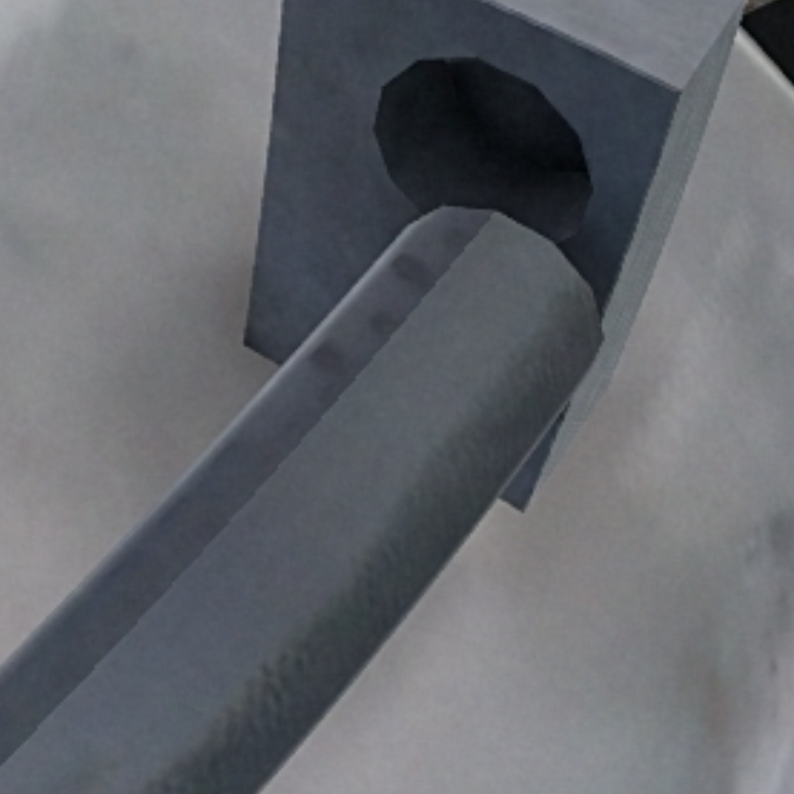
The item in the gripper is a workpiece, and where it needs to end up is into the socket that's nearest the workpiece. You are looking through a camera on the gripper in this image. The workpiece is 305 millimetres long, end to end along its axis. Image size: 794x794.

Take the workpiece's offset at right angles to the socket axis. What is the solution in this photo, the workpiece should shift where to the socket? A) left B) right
A
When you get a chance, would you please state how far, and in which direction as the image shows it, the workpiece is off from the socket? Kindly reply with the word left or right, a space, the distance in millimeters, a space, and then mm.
right 17 mm
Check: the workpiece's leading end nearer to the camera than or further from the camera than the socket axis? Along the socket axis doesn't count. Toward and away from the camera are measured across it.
further
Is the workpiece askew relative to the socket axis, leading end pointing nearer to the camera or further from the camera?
nearer
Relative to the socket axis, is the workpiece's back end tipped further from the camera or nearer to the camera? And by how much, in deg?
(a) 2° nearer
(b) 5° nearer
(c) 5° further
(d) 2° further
c
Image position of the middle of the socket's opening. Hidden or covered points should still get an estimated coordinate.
(480,157)
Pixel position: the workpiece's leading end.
(499,296)
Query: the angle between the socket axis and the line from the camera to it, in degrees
38
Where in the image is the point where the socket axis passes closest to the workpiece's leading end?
(445,196)
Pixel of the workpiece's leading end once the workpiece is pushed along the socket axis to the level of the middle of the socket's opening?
(532,254)
